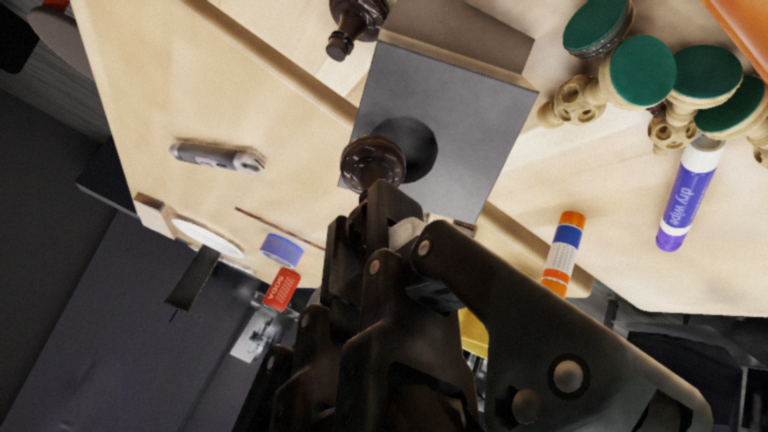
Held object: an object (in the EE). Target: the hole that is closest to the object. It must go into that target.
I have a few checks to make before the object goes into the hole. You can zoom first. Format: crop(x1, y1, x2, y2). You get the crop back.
crop(230, 40, 480, 290)
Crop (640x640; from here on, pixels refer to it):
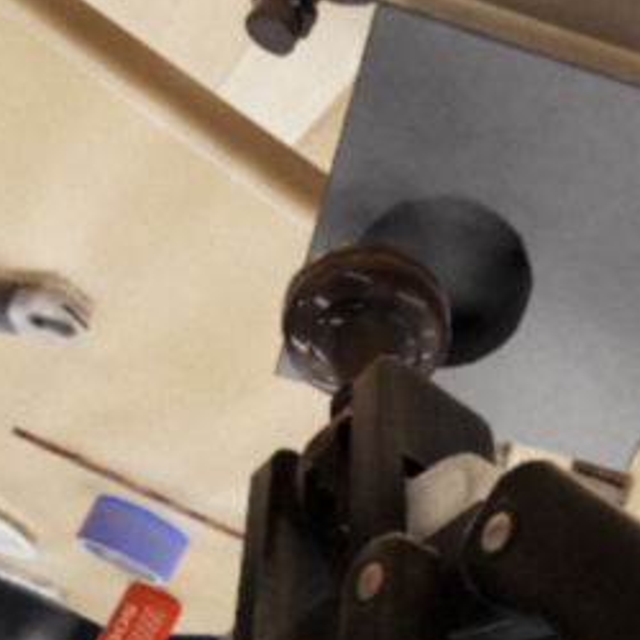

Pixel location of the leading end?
[365, 311]

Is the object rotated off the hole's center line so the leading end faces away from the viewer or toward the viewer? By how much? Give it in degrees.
toward, 10 degrees

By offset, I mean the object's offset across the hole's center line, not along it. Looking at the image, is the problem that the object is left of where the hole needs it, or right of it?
It's left of it.

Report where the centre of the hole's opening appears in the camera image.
[439, 285]

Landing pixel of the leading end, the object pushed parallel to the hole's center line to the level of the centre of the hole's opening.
[368, 283]
